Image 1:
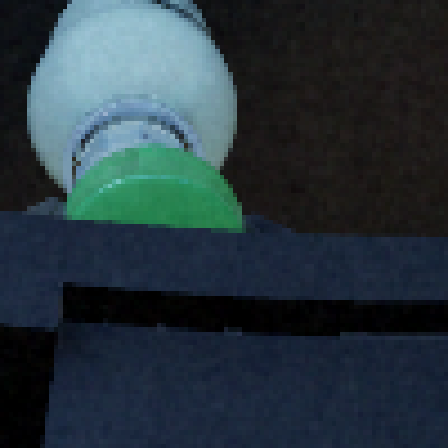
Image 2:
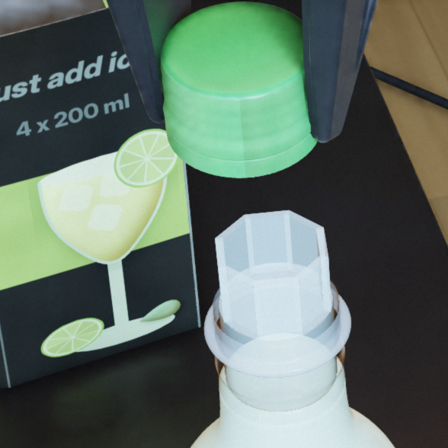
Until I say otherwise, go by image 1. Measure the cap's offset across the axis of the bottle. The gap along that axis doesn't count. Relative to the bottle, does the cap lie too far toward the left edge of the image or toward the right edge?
It lies too far toward the right edge.
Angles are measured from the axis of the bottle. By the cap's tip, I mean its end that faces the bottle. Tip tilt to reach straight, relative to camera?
3° toward the camera.
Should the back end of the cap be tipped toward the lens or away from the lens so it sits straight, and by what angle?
Away from the lens, 3°
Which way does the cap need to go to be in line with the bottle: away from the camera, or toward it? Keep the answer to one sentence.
It needs to go away from the camera.
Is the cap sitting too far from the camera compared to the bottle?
No
